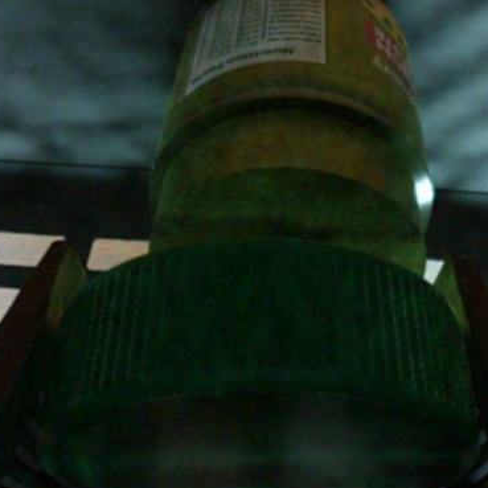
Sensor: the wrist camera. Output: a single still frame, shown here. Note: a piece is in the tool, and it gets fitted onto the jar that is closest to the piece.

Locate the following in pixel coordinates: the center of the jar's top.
(286, 271)
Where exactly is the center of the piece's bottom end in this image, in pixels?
(261, 352)
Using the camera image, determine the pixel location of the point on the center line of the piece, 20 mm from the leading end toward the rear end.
(260, 471)
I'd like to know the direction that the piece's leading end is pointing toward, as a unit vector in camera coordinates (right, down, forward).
[-0.01, -0.80, 0.60]
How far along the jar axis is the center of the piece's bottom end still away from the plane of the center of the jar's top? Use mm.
27.3 mm
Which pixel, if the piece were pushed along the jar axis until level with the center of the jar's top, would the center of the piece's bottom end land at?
(269, 235)
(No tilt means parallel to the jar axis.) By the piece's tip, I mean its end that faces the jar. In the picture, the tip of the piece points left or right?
left
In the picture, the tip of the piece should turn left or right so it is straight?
right
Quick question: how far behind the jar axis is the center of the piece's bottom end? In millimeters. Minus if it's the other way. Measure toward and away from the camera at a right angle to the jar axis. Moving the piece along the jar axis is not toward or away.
-11.4
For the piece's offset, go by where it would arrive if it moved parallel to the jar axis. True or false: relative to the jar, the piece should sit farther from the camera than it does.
True
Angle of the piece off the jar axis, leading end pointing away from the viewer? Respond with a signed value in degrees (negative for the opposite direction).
-5
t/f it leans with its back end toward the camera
false
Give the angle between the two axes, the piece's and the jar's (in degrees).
6°
